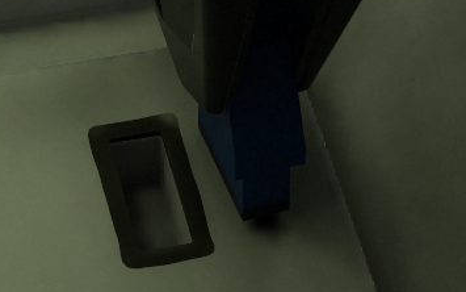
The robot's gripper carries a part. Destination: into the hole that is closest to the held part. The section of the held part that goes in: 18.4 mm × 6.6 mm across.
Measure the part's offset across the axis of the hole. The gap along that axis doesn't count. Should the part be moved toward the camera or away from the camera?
toward the camera

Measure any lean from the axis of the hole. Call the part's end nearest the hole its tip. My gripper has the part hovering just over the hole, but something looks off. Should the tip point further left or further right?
Further left.

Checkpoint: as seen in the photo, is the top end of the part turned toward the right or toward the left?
left

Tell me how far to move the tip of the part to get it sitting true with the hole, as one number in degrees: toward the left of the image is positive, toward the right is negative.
3°

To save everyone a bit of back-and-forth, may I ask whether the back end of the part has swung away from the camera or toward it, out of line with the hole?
Away

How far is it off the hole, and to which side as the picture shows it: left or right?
12 mm to the right

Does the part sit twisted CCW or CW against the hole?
It sits twisted 5° CCW.

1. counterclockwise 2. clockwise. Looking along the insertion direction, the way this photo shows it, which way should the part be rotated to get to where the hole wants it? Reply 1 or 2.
2
